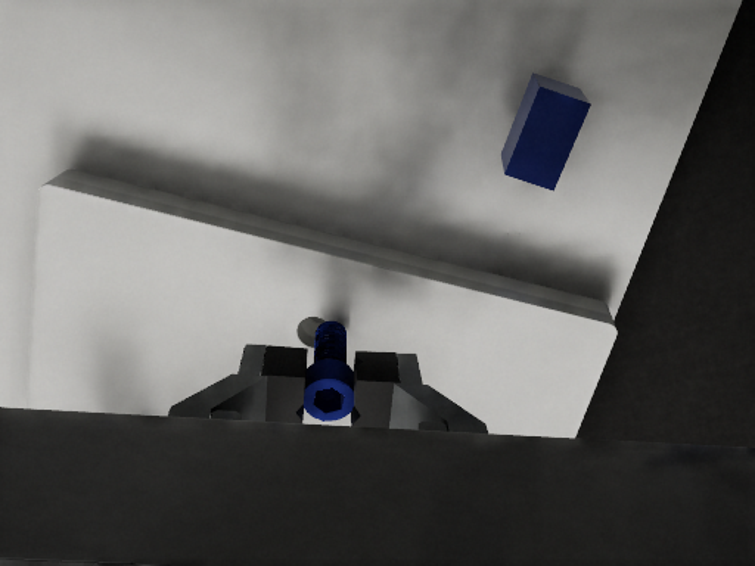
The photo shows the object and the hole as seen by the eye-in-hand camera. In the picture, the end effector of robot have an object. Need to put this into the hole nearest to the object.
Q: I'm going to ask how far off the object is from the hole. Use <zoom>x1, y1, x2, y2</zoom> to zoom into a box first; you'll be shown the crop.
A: <zoom>250, 280, 400, 430</zoom>
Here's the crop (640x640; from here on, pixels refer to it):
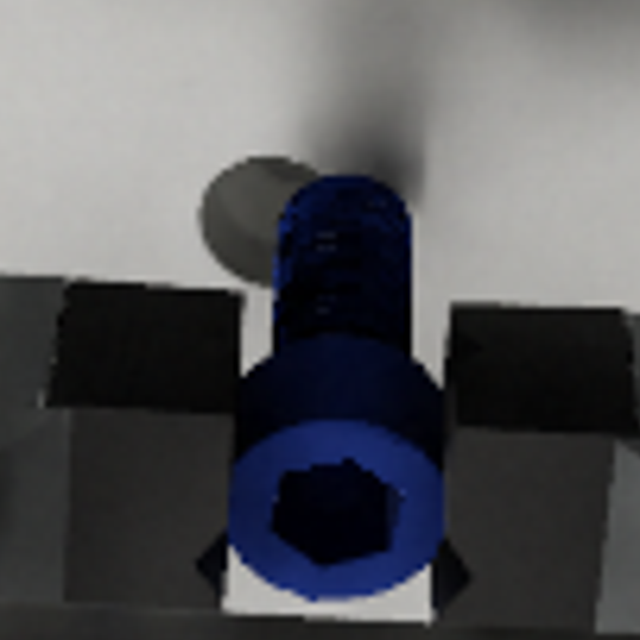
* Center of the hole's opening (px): [272, 223]
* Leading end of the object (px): [345, 223]
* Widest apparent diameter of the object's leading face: 134 px
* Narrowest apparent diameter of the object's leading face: 110 px
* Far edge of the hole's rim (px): [253, 283]
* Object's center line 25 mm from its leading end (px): [337, 476]
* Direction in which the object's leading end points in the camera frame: [-0.03, -0.50, 0.87]
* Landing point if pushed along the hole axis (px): [350, 205]
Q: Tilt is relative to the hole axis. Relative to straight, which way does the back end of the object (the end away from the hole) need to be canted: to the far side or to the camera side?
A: Camera side
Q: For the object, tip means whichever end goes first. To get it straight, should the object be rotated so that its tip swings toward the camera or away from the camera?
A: Away from the camera
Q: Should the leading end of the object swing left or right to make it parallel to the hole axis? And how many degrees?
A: Right, 8 degrees
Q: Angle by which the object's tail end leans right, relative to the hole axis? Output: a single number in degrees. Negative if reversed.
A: 8
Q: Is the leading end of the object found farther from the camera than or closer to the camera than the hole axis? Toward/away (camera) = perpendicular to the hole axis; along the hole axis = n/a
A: Closer
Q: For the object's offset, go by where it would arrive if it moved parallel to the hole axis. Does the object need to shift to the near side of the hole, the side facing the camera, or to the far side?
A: far
